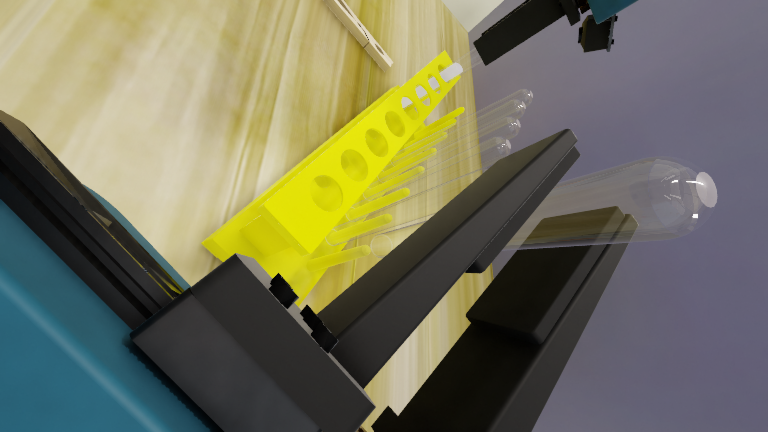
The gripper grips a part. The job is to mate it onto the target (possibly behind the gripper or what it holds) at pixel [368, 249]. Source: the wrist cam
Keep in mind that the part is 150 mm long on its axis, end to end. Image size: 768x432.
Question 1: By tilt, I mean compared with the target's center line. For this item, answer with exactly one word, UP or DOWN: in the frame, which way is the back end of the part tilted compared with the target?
DOWN
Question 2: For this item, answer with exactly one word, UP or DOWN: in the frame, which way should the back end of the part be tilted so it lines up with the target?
UP
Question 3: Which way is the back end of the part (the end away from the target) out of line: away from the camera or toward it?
Toward it
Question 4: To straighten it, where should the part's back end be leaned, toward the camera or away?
It should be leaned away from the camera.
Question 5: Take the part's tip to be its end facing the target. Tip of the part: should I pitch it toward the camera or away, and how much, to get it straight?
Toward, 24°
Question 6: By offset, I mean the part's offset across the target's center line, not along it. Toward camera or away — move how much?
7 mm toward the camera.
